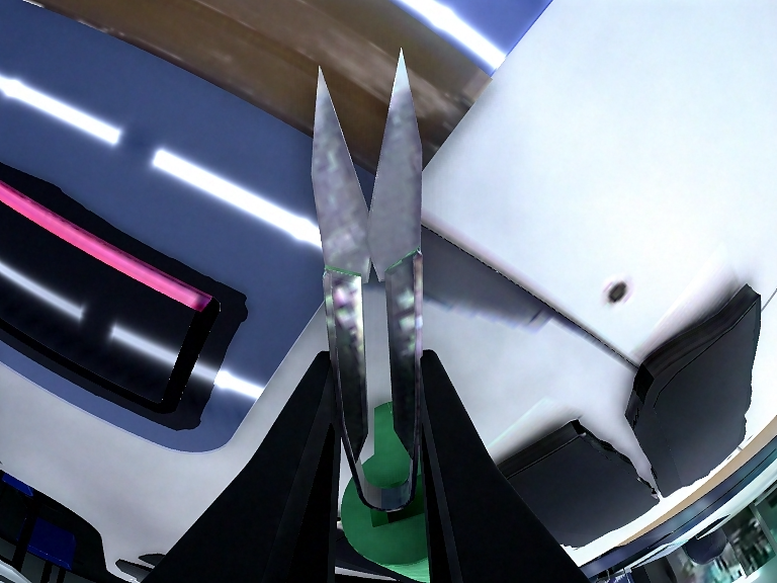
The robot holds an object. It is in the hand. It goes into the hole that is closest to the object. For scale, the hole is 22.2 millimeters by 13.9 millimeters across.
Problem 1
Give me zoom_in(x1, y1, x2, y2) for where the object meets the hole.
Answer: zoom_in(200, 290, 490, 580)
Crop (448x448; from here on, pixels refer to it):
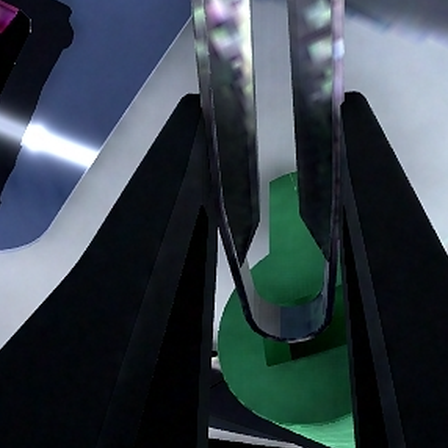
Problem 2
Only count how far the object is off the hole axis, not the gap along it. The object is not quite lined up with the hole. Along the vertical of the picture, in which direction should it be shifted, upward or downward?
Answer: Upward
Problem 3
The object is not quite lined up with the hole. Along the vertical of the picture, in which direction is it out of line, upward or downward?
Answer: Downward
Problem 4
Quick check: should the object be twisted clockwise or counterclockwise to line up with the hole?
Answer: counterclockwise
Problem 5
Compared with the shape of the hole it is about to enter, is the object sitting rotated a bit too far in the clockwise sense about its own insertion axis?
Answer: Yes
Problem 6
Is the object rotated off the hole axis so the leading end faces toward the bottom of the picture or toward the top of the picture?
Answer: Down
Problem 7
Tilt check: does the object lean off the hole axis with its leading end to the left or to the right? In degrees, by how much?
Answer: Left, 21°
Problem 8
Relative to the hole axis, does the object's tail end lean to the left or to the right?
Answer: Right
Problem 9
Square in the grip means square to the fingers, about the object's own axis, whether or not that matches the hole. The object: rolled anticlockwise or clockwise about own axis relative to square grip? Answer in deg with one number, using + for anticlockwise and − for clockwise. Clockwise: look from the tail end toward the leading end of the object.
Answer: 1
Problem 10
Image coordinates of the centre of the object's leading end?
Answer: (290, 327)
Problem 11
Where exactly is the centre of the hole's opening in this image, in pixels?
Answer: (311, 324)
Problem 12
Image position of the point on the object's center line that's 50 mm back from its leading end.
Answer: (277, 104)
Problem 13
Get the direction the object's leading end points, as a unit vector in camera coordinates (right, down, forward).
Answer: [0.03, 0.93, 0.37]
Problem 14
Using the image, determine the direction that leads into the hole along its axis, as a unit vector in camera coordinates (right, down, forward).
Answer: [0.39, 0.74, 0.54]
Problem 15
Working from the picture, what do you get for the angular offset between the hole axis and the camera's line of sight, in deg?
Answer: 30°
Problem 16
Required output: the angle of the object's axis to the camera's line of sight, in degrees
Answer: 37°
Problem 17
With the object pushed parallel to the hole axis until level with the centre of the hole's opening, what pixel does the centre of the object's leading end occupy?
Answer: (313, 345)
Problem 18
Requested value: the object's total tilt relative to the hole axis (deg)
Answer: 26°
